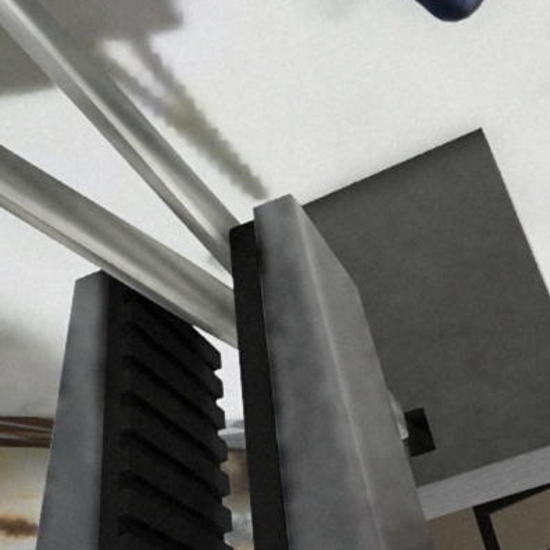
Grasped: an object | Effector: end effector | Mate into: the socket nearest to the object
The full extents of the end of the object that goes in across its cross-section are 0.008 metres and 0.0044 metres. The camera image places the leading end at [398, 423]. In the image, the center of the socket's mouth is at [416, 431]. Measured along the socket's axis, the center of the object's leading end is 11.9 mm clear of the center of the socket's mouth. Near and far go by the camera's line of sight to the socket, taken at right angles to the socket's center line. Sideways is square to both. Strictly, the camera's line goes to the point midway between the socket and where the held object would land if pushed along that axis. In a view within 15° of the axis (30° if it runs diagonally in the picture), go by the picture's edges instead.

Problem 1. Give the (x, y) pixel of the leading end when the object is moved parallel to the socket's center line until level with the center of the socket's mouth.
[416, 434]
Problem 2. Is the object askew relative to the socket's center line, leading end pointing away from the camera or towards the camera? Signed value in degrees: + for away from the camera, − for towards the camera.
-3
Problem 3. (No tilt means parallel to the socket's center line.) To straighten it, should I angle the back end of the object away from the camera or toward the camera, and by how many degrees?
Toward the camera, 3 degrees
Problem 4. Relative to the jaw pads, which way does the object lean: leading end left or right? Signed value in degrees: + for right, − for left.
2
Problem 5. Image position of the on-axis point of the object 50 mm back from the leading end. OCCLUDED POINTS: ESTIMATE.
[278, 326]
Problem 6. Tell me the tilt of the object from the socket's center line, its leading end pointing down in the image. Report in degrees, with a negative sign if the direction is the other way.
3
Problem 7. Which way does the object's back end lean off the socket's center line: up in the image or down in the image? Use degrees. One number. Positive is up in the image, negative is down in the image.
3
